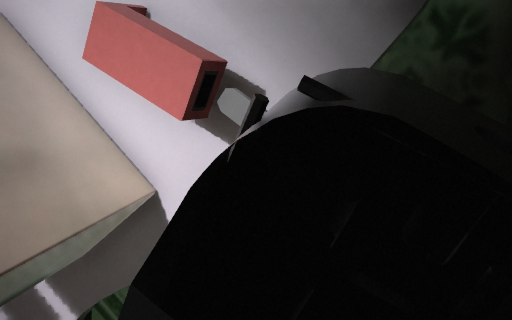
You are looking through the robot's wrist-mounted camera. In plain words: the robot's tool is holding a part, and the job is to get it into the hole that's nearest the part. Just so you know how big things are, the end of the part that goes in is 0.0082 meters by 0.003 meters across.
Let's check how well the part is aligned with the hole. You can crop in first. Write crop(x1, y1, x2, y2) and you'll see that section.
crop(150, 30, 250, 130)
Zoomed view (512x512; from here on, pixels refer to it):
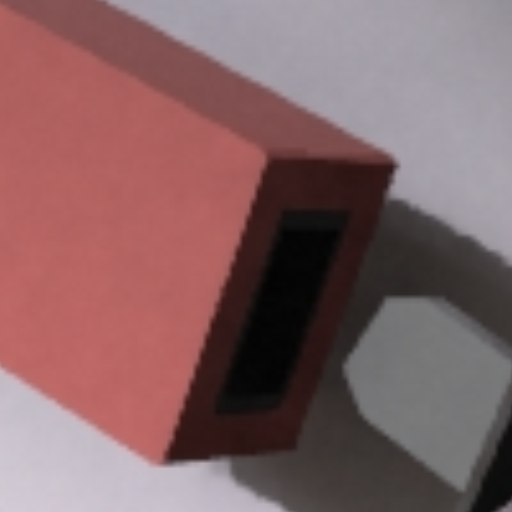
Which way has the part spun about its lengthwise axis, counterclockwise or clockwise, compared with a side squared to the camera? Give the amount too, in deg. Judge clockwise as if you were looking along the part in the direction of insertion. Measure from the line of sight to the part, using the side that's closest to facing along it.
Counterclockwise, 18°
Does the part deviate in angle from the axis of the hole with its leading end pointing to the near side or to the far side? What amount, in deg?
Near side, 4°
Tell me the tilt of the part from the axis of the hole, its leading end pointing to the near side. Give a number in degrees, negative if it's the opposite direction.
4
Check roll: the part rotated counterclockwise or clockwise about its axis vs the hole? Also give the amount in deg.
Clockwise, 4°
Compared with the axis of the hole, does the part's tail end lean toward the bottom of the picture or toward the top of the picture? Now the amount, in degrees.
Down, 6°
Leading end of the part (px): (370, 333)
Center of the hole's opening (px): (281, 313)
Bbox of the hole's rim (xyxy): [222, 227, 340, 398]
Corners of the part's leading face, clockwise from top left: (386, 284), (406, 285), (354, 380), (334, 380)
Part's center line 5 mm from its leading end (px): (433, 380)
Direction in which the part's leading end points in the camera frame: [-0.75, -0.59, 0.31]
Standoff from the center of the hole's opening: 5.9 mm
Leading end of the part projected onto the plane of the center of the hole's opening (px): (295, 289)
